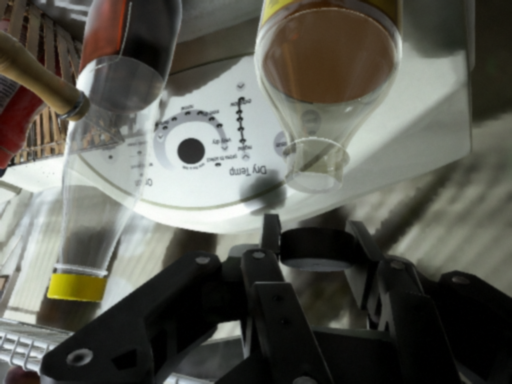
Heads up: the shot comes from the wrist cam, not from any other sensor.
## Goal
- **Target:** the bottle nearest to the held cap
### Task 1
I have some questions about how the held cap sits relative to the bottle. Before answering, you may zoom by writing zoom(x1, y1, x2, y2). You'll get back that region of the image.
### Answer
zoom(240, 140, 380, 280)
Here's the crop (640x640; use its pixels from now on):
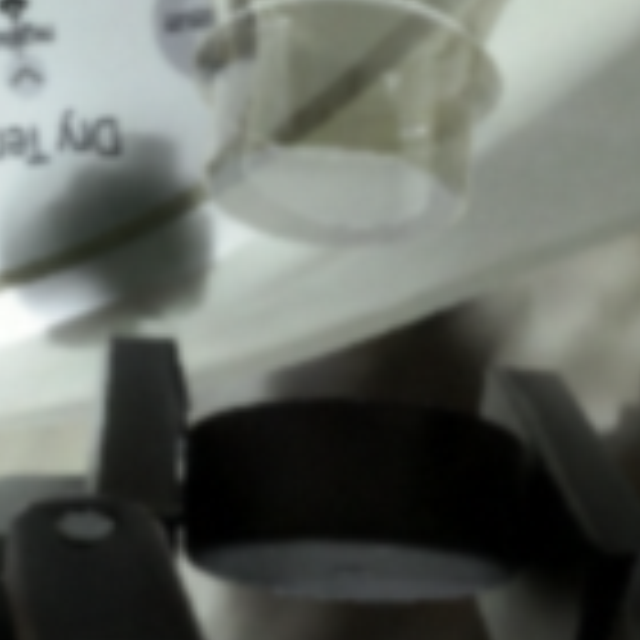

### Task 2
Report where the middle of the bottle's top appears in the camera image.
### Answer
(331, 201)

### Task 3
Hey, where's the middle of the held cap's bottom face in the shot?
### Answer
(351, 443)

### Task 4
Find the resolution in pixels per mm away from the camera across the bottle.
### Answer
4.3

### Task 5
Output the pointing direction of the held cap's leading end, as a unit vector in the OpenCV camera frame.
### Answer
[0.08, -0.93, 0.36]

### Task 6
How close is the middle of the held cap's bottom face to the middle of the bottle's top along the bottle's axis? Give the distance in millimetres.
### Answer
21.6 mm

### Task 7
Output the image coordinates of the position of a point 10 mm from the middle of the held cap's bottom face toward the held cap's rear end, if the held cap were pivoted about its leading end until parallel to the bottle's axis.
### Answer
(341, 553)

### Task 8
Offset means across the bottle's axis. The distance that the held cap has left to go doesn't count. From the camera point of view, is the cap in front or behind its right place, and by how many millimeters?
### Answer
Behind, 4.6 mm

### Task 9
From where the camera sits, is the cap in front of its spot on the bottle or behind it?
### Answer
behind

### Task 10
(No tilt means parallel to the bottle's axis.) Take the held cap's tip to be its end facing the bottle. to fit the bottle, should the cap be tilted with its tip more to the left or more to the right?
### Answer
right

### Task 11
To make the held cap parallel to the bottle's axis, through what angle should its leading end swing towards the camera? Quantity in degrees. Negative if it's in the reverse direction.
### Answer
-1

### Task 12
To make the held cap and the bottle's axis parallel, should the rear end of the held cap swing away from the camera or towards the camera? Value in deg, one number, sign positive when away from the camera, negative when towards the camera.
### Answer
-1

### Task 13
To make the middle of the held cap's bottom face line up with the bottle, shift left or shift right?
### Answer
Left
